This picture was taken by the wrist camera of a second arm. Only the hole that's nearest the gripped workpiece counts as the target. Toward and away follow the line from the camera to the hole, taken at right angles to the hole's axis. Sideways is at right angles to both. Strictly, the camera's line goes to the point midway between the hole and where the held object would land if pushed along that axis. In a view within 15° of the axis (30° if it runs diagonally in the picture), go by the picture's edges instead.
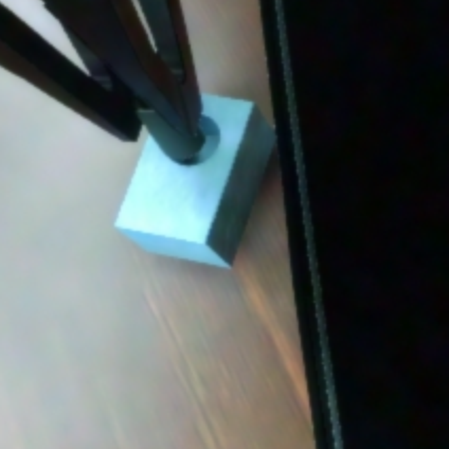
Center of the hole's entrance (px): (192, 139)
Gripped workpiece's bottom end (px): (184, 144)
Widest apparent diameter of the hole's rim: 59 px
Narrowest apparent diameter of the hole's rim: 49 px
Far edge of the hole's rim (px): (176, 121)
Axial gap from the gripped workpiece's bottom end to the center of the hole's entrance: 0.42 cm
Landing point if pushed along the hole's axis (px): (191, 152)
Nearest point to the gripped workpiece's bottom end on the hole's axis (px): (185, 131)
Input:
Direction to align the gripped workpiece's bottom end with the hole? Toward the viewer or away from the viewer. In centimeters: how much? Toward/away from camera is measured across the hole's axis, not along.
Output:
Away, 0.40 cm
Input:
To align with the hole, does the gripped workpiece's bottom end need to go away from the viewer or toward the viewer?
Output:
Away
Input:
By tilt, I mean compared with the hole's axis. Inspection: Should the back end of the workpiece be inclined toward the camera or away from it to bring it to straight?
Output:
The back end should be inclined 9.3° toward the camera.
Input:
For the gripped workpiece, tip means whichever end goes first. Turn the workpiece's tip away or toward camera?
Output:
away
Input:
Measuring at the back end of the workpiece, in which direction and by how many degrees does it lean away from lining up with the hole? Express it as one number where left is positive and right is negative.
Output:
-8.5°
